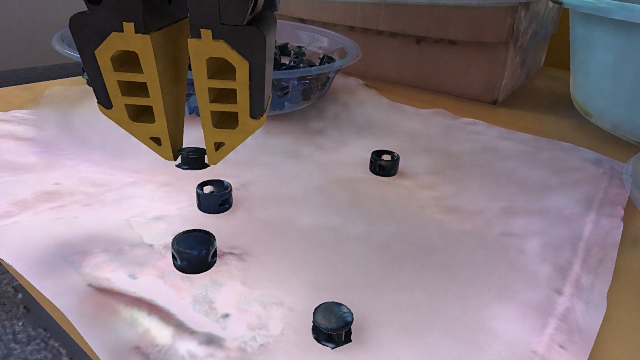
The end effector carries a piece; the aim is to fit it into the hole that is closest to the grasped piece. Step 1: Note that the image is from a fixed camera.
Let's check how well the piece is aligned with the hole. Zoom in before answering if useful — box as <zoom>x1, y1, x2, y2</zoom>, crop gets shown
<zoom>130, 100, 240, 210</zoom>
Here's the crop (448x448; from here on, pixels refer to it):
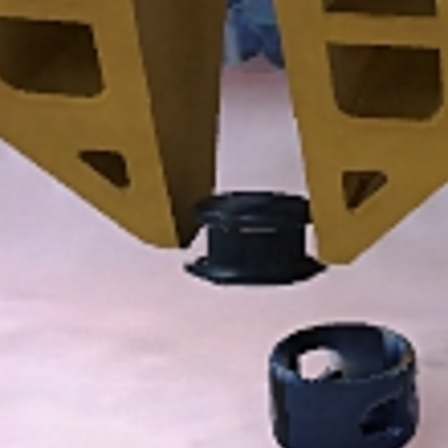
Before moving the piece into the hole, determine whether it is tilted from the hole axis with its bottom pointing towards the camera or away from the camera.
towards
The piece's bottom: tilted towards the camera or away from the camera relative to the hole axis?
towards
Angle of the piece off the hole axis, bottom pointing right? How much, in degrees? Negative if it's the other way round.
-3
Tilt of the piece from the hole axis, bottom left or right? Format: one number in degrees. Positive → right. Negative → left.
-3
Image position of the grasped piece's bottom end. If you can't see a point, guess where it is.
(256, 272)
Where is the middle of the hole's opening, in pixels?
(342, 352)
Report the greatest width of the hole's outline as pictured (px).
122
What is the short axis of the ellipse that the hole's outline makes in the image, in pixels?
54
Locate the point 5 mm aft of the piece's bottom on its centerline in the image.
(256, 227)
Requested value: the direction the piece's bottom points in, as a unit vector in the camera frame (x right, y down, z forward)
[-0.07, 0.96, 0.26]
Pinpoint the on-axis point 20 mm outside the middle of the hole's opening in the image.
(336, 188)
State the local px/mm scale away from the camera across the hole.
4.1
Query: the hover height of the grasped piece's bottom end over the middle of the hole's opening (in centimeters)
1.11
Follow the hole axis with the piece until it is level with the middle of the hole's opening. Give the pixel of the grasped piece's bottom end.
(262, 363)
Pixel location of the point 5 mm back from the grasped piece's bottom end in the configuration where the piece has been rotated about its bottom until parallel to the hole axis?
(254, 230)
